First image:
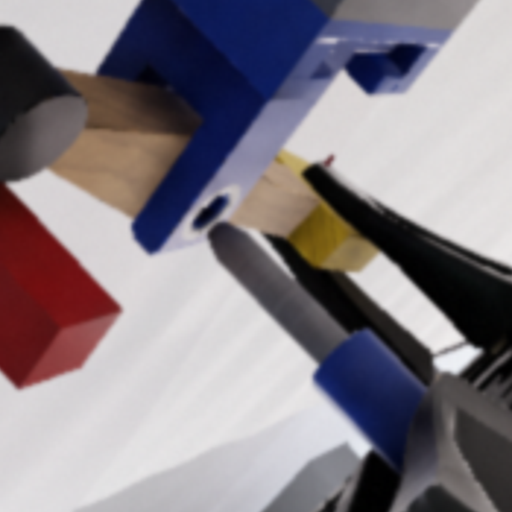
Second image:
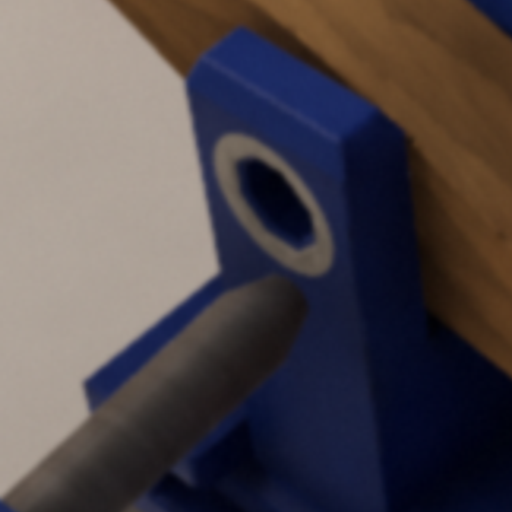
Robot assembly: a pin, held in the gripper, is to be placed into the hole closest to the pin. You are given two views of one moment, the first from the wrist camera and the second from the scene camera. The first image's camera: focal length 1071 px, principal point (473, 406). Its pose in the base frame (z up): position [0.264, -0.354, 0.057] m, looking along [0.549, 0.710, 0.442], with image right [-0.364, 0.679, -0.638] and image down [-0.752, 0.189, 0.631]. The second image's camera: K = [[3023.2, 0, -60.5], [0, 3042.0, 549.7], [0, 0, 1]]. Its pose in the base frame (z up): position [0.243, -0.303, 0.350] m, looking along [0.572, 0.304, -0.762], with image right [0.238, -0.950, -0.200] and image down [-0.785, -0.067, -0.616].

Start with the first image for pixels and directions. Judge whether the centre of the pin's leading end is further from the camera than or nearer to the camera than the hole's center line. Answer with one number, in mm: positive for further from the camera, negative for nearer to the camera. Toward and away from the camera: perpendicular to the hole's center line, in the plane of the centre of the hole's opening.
-7
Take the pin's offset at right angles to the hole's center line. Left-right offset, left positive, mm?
2 mm
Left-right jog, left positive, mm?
-2 mm
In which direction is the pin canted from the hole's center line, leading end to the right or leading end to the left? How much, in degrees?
0°
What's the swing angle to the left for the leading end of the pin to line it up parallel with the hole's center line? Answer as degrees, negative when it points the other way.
0
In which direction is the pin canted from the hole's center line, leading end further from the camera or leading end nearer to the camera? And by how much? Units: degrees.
further, 3°
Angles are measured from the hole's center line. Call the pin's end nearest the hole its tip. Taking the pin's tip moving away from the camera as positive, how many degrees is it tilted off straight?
3°
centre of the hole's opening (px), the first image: (211, 212)
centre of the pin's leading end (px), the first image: (215, 228)
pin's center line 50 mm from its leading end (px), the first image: (397, 416)
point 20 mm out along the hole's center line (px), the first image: (281, 284)
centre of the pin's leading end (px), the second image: (291, 293)
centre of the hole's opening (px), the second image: (273, 204)
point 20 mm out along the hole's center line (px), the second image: (108, 337)
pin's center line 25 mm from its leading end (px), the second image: (92, 477)
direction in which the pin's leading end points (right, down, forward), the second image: [0.71, -0.65, 0.29]
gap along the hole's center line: 5 mm
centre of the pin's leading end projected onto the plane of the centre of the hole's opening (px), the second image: (333, 258)
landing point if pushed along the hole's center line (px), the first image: (196, 209)
